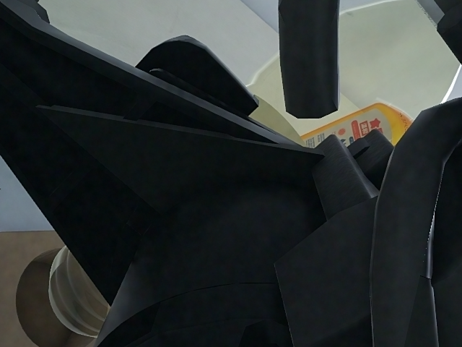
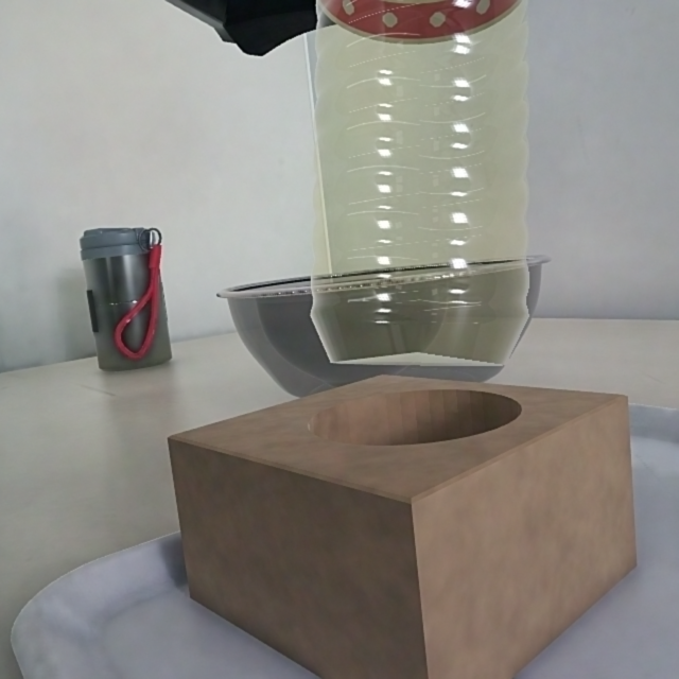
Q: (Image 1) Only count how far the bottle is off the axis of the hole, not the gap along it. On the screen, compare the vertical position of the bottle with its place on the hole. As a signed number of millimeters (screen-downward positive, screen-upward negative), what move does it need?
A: -1.7 mm
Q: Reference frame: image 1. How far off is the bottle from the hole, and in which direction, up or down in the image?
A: 1.7 mm down
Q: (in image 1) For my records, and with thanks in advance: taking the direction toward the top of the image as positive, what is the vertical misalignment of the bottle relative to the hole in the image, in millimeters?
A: -1.7 mm
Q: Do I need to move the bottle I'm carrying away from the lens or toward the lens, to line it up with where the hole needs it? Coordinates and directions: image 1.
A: I need to move it toward the lens.
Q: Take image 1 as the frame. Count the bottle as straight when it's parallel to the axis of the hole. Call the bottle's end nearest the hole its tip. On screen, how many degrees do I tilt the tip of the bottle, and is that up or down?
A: 12°, up
